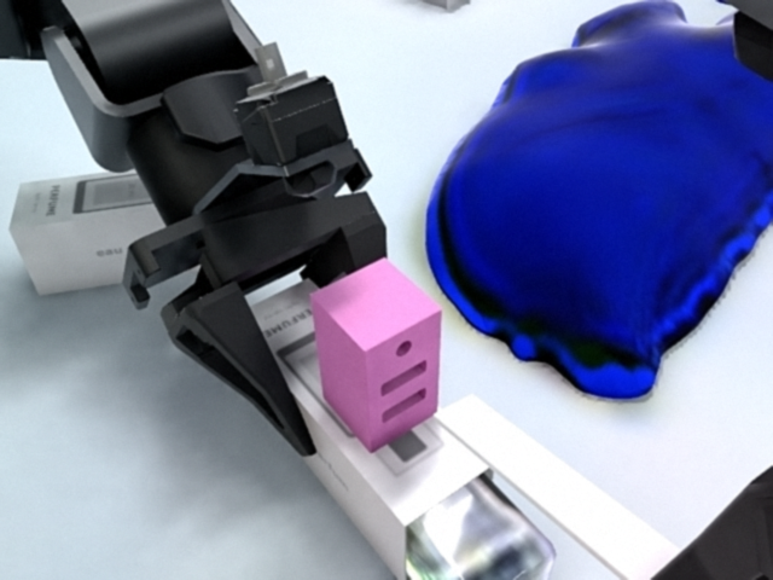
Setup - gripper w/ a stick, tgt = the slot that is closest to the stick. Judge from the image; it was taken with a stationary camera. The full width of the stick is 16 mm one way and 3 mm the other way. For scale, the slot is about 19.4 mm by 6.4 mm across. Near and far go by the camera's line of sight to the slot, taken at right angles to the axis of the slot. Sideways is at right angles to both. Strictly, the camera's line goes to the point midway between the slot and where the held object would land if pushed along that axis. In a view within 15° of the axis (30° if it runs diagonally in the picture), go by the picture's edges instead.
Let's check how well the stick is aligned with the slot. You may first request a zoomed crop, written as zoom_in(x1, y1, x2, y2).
zoom_in(290, 260, 610, 580)
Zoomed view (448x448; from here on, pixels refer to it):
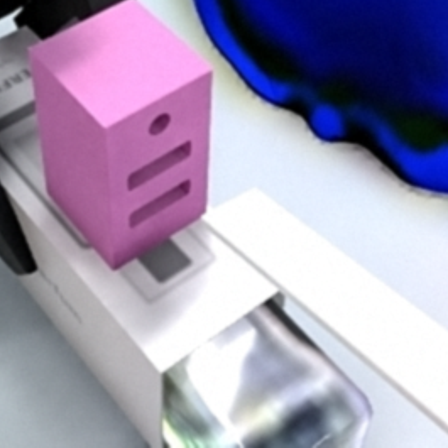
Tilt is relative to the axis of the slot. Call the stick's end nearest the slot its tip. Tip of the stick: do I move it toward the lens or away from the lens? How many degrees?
Toward the lens, 17°
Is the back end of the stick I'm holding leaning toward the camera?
Yes.
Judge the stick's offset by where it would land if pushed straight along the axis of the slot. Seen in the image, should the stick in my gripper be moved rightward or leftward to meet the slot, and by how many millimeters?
Leftward, 4.8 mm
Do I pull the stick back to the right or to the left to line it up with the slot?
left
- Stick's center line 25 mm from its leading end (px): (295, 259)
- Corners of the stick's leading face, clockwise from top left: (199, 215), (255, 186), (256, 196), (201, 226)
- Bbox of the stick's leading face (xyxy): [199, 186, 256, 226]
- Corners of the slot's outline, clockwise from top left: (127, 175), (191, 138), (191, 155), (127, 192)
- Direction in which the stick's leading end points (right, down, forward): [-0.50, -0.33, 0.80]
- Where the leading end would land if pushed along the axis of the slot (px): (176, 154)
